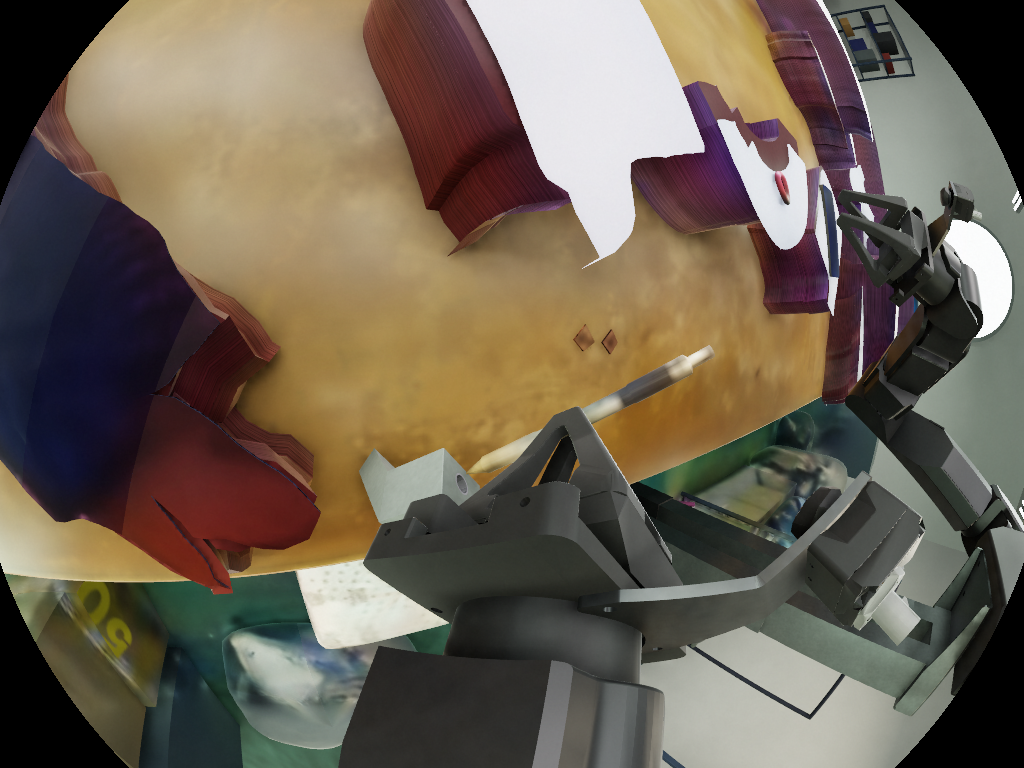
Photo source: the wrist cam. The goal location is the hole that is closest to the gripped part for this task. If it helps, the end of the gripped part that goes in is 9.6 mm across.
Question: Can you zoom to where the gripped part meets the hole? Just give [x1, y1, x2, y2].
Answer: [430, 440, 530, 540]
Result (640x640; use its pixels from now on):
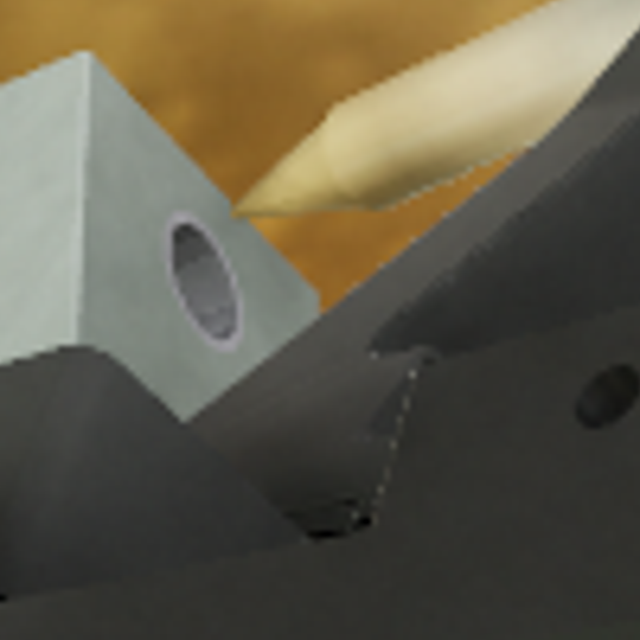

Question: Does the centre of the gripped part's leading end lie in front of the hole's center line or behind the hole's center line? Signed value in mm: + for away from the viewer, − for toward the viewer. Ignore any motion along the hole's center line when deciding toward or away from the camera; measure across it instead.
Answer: 9.1

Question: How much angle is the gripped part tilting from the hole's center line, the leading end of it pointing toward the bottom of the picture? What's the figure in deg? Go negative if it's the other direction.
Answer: 2

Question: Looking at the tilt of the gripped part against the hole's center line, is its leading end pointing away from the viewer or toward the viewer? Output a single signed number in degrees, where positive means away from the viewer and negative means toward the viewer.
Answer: 8

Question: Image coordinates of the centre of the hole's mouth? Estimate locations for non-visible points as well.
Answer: (204, 281)

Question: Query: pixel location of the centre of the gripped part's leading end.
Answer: (234, 214)

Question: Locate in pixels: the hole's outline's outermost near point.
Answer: (179, 291)

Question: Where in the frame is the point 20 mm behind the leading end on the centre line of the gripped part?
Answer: (427, 126)

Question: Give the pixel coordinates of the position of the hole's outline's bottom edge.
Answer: (228, 340)

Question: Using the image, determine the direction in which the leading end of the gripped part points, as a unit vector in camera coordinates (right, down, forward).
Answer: [-0.83, 0.46, 0.32]

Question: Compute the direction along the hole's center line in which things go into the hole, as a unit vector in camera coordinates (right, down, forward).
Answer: [-0.89, 0.41, 0.20]

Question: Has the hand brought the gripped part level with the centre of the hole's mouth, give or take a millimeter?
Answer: yes

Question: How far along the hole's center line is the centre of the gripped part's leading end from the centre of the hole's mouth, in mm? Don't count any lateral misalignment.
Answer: 0.8 mm

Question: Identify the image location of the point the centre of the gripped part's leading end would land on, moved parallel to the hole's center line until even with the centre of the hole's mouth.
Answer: (226, 217)

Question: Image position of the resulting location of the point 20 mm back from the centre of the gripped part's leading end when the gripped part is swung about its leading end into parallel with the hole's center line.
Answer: (443, 130)
